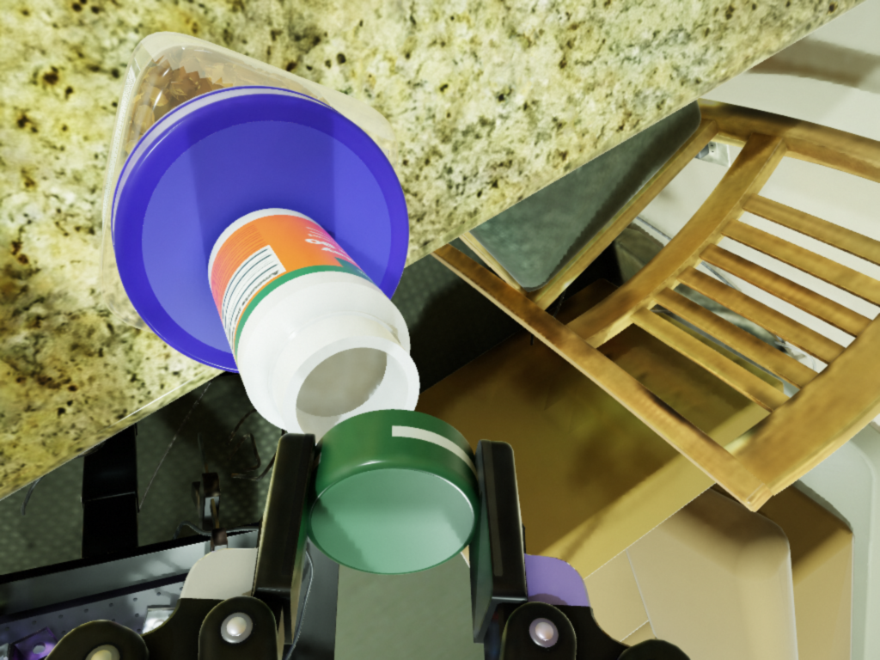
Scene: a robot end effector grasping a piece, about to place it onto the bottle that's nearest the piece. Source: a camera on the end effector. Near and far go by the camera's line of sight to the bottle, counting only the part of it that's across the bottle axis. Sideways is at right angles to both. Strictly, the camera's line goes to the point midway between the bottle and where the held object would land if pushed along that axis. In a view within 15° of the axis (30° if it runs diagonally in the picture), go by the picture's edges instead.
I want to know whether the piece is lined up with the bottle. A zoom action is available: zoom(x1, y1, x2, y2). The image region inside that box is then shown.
zoom(180, 310, 530, 660)
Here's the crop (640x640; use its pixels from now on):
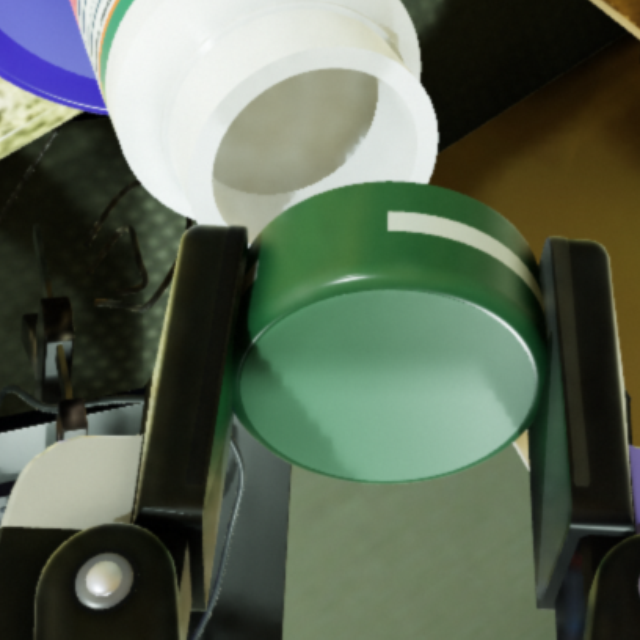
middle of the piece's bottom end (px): (390, 294)
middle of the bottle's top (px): (318, 164)
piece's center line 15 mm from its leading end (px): (388, 391)
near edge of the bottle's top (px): (260, 67)
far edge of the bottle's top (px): (369, 249)
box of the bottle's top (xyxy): [187, 47, 438, 272]
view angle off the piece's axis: 47°
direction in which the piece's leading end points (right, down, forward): [-0.05, -0.57, 0.82]
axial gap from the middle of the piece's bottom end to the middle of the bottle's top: 28 mm
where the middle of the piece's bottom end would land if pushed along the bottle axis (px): (322, 180)
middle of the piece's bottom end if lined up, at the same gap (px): (387, 276)

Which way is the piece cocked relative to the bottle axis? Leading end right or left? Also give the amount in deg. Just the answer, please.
right, 23°

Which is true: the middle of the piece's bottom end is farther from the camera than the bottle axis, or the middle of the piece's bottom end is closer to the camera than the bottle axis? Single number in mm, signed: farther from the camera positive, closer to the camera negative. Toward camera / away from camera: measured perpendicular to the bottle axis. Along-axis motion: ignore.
3

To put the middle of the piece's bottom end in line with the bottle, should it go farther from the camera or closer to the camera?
closer
